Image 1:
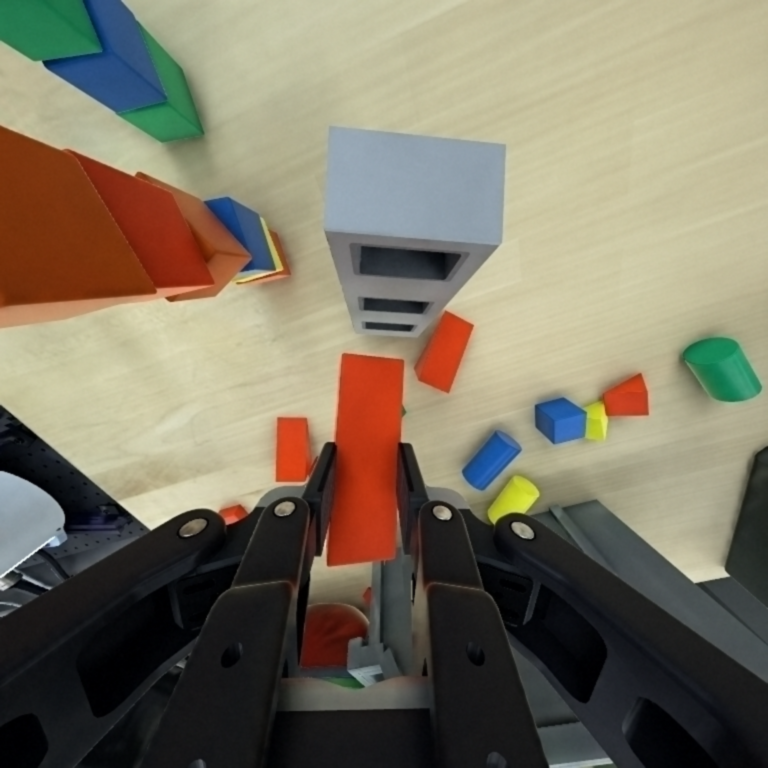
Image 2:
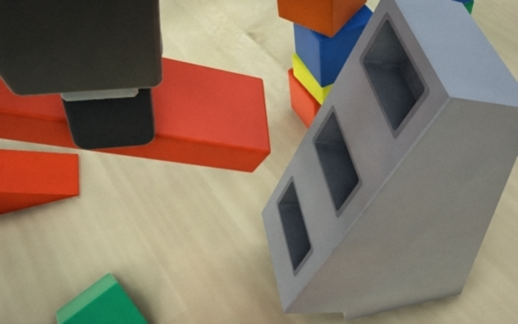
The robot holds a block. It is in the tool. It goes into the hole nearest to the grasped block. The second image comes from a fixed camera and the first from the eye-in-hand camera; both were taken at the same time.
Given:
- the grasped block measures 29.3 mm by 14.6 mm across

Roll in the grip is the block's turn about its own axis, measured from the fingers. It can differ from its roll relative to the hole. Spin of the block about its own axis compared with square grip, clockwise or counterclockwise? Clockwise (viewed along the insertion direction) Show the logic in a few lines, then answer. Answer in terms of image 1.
Across its leading end, its midline runs from [340, 355] to [399, 361]
Square in the fingers, that would run from [340, 356] to [401, 360]
So it's rolled about 12° clockwise
Answer: clockwise

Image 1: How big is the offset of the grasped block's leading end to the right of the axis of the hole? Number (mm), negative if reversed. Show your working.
Leading end at [371, 358], hole at [394, 306]
Gap along the axis ≈ 27.2 mm
Pushed straight in, it lands at [374, 303]
Its miss has a component of 20.6 px left
Scale that way ≈ 2.03 px/mm
Offset = 20.6 / 2.03 = 10.1 mm
Answer: -10.1

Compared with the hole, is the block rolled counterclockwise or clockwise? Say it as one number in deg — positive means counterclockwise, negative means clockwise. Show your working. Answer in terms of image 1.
Across its leading end, its midline runs from [340, 355] to [399, 361]
Matched to the hole, that would run from [340, 356] to [401, 360]
So it's rolled about 12° clockwise
Answer: -12

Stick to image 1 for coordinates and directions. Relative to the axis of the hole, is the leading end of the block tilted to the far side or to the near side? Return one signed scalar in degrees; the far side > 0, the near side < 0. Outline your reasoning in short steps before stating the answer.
If it were straight, the block would be seen about 83° from end-on
It's seen about 78° from end-on
Its back end leans 83 - 78 = 5° to the near side, so its leading end points to the far side
Answer: 5

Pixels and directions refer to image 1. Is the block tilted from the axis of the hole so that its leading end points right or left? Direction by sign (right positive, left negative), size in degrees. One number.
0

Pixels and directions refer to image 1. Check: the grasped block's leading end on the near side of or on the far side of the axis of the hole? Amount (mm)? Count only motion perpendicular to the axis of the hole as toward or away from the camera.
2.9 mm to the near side

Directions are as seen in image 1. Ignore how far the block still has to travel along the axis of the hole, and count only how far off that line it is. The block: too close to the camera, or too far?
Too close

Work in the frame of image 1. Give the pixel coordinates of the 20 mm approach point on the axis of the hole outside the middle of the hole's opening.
[392, 346]

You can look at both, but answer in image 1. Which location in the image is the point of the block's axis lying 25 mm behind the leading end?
[368, 410]

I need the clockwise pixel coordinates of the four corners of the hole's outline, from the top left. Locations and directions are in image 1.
[362, 297], [430, 302], [422, 313], [363, 310]

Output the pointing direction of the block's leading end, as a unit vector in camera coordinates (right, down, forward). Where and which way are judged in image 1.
[0.05, -0.99, 0.10]

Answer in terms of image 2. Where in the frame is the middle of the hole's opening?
[335, 160]

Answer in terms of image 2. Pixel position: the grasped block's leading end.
[258, 125]

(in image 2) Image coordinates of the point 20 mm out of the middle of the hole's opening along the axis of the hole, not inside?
[281, 155]

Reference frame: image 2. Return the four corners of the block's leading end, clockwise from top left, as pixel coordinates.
[263, 77], [272, 153], [253, 174], [246, 101]

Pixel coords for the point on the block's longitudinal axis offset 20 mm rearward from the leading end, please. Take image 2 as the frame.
[201, 115]

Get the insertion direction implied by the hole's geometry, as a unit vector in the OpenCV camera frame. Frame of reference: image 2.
[0.93, 0.08, 0.36]

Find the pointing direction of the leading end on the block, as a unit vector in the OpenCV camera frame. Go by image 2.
[0.90, 0.13, 0.41]

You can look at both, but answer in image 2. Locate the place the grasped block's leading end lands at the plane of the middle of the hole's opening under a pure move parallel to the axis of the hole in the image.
[330, 133]
